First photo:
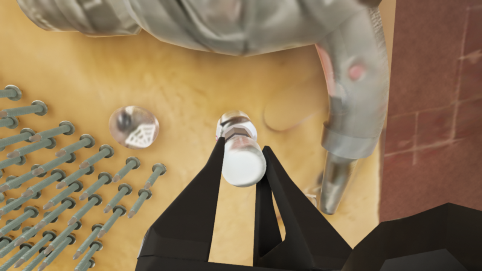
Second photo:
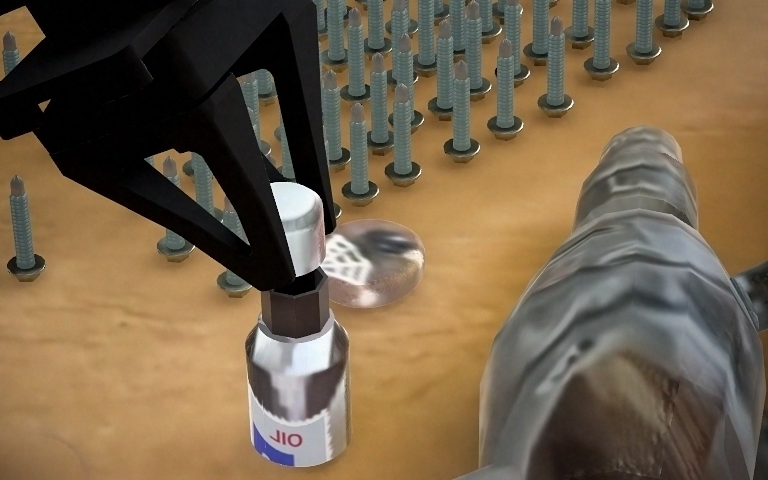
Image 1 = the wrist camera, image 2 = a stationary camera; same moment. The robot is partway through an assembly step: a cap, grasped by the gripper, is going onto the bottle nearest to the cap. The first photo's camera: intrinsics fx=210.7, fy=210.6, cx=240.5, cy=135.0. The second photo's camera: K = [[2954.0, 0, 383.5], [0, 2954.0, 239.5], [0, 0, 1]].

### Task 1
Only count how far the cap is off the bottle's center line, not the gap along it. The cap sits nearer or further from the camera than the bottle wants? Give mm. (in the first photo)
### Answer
Further, 2.8 mm.
